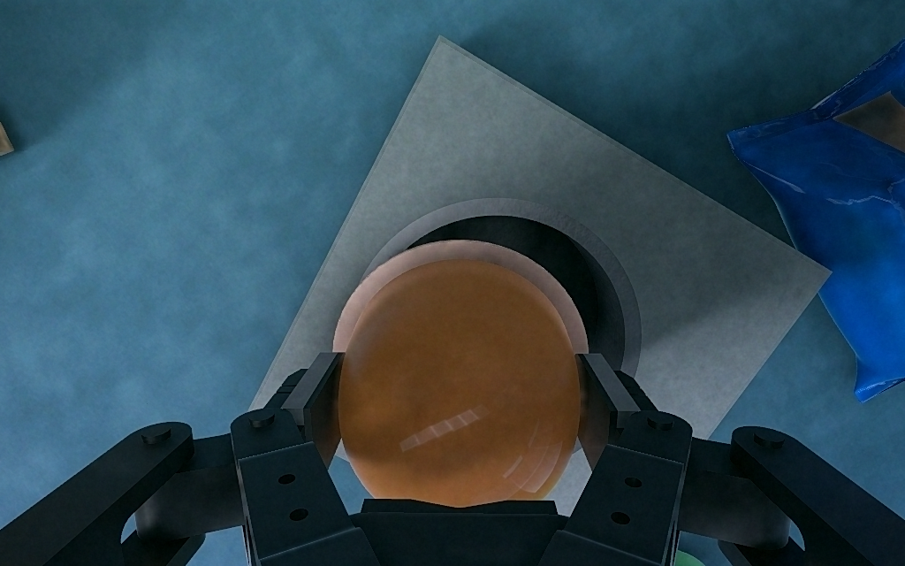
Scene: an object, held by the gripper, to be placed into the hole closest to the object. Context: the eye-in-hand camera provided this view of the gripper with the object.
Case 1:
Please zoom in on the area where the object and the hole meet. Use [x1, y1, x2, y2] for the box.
[170, 26, 710, 566]
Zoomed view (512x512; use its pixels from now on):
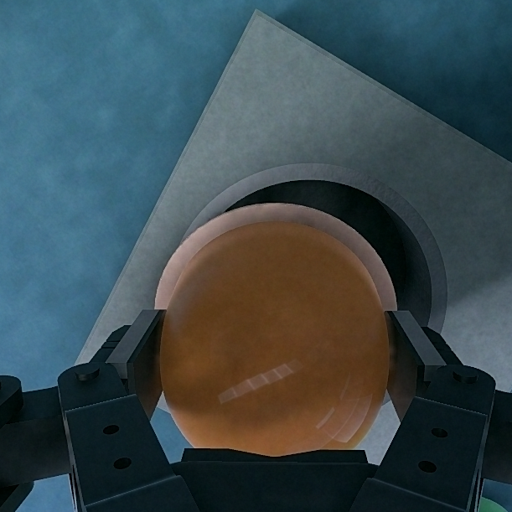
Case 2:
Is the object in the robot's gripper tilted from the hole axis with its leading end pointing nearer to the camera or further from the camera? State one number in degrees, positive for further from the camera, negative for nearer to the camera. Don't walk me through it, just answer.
-4
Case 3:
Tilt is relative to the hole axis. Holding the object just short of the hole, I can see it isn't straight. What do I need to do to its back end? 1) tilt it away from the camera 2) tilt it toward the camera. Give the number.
2
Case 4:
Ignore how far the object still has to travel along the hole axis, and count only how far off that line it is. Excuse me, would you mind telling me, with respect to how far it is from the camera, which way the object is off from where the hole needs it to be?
Too far from the camera
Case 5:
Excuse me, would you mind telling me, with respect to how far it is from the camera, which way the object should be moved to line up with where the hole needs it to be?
Nearer the camera
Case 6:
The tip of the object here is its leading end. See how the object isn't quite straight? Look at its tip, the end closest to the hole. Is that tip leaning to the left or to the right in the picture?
Right
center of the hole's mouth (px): (307, 304)
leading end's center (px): (275, 319)
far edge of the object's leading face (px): (288, 420)
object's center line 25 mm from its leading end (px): (274, 359)
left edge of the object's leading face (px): (157, 331)
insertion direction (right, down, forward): [0.00, -0.23, 0.97]
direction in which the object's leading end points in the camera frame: [0.03, -0.31, 0.95]
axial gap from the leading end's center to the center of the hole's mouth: 4.7 mm
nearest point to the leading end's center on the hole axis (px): (308, 309)
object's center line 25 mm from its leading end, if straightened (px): (276, 353)
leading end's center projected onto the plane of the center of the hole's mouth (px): (275, 314)
